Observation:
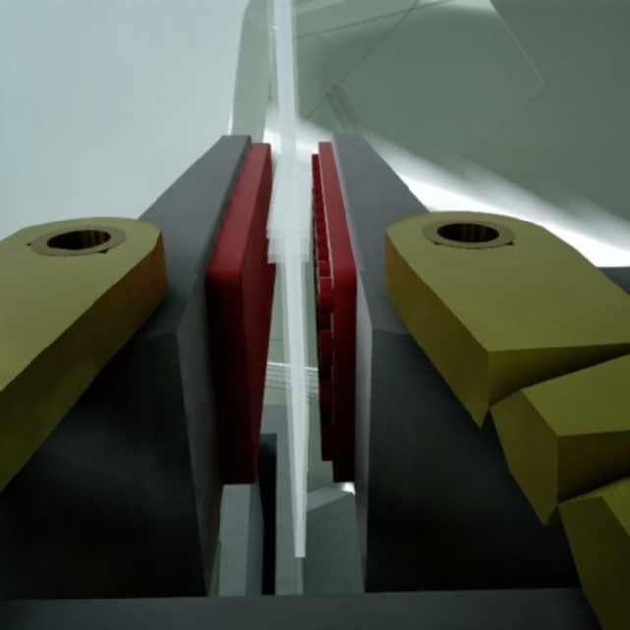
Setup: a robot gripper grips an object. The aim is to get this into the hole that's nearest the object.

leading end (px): [303, 468]
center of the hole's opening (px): [262, 522]
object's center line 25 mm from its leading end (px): [299, 359]
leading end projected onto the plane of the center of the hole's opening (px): [307, 530]

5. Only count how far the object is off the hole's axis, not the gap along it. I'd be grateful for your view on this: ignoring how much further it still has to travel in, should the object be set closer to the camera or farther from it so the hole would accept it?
farther

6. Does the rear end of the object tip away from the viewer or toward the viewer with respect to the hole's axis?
away

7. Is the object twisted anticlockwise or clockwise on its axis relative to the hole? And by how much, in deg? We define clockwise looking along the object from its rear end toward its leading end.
2° clockwise

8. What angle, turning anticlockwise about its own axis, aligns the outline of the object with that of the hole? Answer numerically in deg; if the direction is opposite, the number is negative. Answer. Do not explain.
2

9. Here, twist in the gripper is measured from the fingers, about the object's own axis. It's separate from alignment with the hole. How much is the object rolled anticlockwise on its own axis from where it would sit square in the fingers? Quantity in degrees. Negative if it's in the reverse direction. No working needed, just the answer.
-1

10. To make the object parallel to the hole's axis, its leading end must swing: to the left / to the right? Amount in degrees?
1° right
